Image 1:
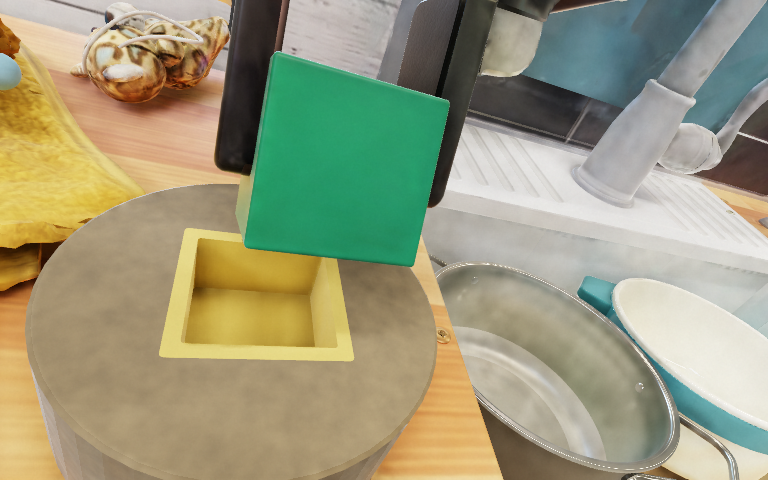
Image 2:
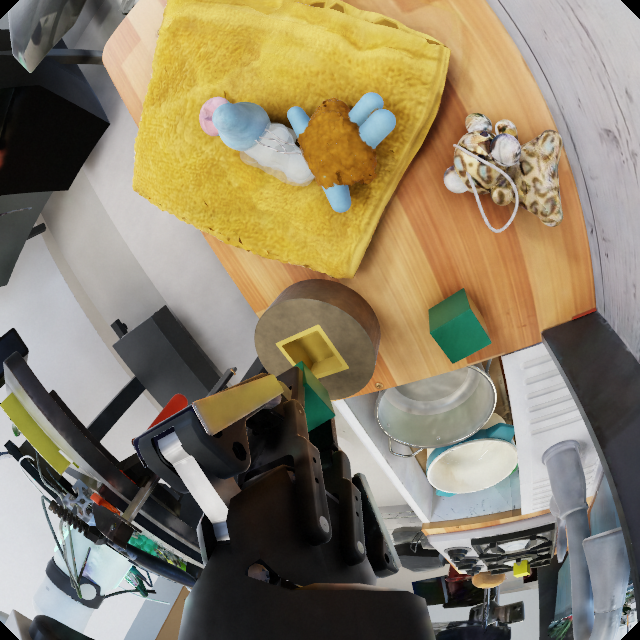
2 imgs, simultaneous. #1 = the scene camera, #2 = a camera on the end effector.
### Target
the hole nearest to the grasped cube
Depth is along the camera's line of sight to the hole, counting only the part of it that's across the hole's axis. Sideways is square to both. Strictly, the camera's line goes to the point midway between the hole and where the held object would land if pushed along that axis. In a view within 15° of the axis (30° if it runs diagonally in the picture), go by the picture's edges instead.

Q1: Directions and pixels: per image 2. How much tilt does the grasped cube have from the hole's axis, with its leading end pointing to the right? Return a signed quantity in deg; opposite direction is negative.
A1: -16
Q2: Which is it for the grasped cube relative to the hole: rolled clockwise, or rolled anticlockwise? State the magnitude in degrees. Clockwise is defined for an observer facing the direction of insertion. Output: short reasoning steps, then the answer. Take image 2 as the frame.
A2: Across its leading end, its midline runs from (279, 400) to (315, 375)
Matched to the hole, that would run from (279, 399) to (315, 376)
So it's rolled about 2° anticlockwise
Final answer: 2 degrees anticlockwise
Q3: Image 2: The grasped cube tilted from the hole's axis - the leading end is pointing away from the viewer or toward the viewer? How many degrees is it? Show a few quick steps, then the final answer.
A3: Leading end at (297, 388)
10 mm back along its center line: (298, 396)
If it were straight, that would be at (291, 399)
The difference has a component of 3.7 px toward the viewer
At about 1.0 px/mm, that's 3.7 / 1.0 = 3.7 mm
Its rear end leans asin(3.7 / 10) = 22° that way, so its leading end points away from the viewer
Final answer: 22 degrees away
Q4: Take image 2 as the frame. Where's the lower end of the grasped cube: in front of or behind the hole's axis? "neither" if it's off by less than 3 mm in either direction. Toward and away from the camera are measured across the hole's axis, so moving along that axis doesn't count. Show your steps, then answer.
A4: Image 2: leading end at (297, 388), hole at (311, 355)
Image 1: leading end at (316, 239), hole at (264, 289)
Let g be the gap along the axis, d the offset away from image 2's camera, and s the offset to the right in image 2
s ≈ 0.6 mm
In image 2 it looks 23.3 mm out along the axis: 0.67 g + 0.74 d = 23.3
In image 1 it looks 11.3 mm out along the axis: 0.7 g - 0.51 d + 0.5 s = 11.3
Solving: g = 23.3 mm, d = 10.4 mm
Final answer: behind
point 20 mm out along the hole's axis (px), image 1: (279, 223)
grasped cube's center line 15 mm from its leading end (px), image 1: (330, 162)
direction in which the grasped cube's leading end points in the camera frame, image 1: [-0.20, 0.97, 0.16]
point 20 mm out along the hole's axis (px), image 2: (302, 374)
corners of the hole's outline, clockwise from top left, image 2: (281, 345), (317, 330), (343, 366), (306, 378)
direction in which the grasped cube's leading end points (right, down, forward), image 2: [-0.14, -0.30, 0.94]
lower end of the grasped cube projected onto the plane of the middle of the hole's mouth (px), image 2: (307, 365)
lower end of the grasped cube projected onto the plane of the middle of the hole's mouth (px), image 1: (293, 318)
